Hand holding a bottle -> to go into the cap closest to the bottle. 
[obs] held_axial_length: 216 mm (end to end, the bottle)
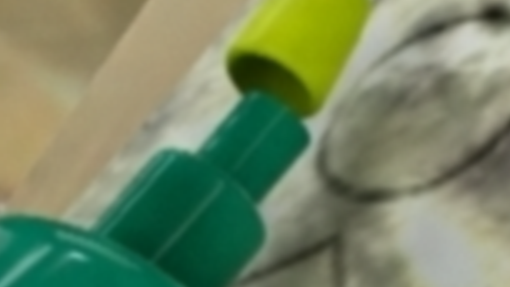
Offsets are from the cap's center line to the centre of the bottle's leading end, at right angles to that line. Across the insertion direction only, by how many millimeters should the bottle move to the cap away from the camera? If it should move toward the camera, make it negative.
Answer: -1.2 mm
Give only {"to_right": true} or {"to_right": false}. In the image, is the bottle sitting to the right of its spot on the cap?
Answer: {"to_right": true}
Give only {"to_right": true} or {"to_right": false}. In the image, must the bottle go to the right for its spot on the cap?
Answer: {"to_right": false}
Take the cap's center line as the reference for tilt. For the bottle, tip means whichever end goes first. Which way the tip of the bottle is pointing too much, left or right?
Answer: It points too much to the right.
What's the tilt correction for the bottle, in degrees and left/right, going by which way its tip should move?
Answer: 8° left
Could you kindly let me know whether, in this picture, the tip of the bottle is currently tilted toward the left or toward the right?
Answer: The tip is tilted toward the right.
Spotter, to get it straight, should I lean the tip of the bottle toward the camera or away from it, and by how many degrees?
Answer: Away from the camera, 10°
